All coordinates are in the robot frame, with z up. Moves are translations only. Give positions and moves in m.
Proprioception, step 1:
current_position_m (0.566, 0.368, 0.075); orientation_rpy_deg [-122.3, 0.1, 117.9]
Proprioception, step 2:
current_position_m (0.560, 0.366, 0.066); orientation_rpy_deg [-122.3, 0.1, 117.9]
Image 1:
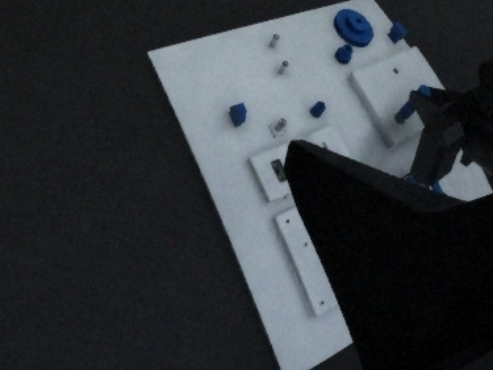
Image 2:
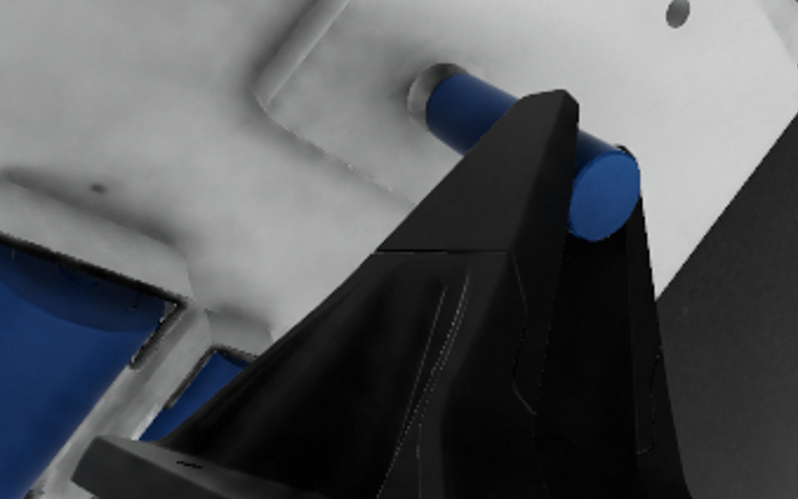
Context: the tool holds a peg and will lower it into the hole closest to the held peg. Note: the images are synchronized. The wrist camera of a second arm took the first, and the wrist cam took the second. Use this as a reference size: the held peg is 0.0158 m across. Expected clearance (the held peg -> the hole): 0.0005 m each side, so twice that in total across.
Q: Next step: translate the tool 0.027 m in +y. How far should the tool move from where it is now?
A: (0.000, 0.027, 0.000)
